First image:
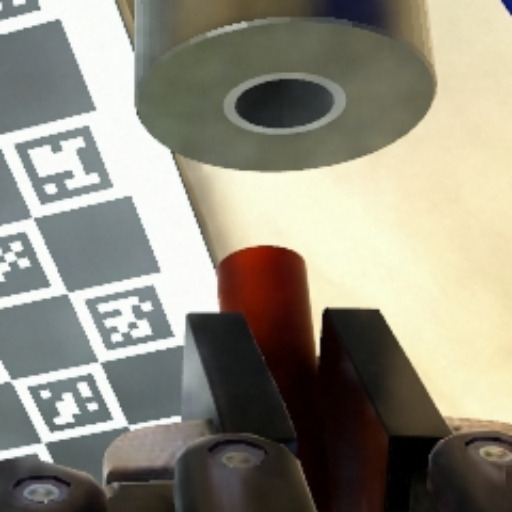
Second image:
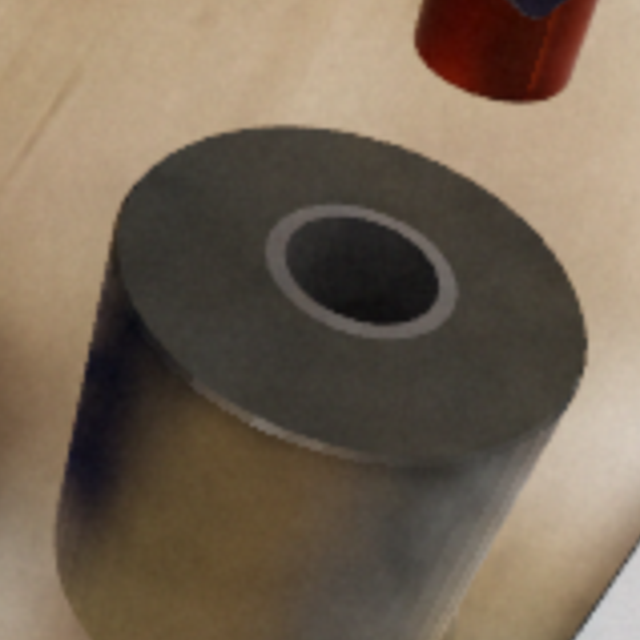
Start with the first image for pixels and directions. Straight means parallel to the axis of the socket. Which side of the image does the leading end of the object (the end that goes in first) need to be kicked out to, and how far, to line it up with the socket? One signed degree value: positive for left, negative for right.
-2°

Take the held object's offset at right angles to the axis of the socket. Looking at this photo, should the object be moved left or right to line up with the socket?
It should be moved right.

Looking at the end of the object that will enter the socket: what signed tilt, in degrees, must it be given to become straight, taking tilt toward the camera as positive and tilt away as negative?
4°

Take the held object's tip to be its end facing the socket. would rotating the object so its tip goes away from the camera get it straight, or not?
no
